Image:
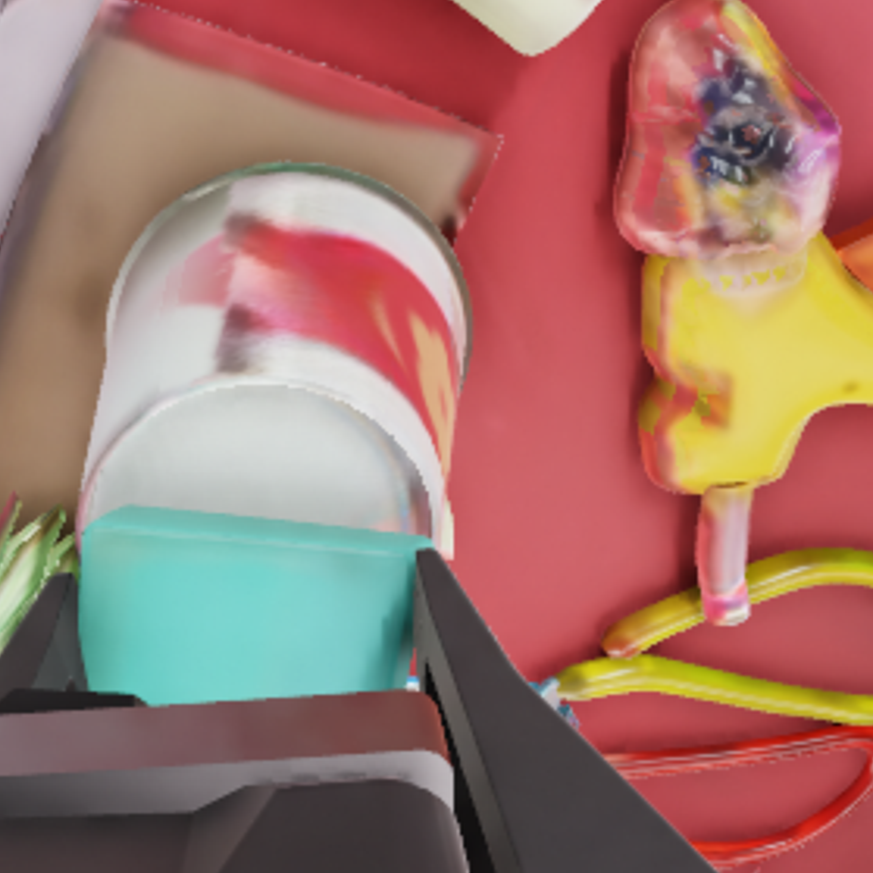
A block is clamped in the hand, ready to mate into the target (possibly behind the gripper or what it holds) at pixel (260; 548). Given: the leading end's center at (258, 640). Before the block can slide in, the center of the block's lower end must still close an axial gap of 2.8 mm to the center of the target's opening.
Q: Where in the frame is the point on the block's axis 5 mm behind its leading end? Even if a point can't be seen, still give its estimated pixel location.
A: (258, 657)
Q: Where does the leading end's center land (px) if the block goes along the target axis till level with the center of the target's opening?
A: (258, 628)
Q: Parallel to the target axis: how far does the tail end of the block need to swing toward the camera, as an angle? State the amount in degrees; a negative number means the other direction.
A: -7
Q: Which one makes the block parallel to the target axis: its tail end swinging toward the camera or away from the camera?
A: away
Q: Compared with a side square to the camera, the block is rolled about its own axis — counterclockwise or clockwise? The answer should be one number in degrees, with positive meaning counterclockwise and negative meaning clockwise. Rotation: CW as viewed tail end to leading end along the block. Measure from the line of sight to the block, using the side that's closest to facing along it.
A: -5
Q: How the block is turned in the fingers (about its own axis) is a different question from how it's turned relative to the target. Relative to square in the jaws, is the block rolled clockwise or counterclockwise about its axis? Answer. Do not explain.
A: clockwise
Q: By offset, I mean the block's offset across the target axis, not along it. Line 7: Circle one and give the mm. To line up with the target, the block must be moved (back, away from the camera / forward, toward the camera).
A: Forward, toward the camera, 14 mm
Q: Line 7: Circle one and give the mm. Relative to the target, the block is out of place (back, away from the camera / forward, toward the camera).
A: Back, away from the camera, 14 mm
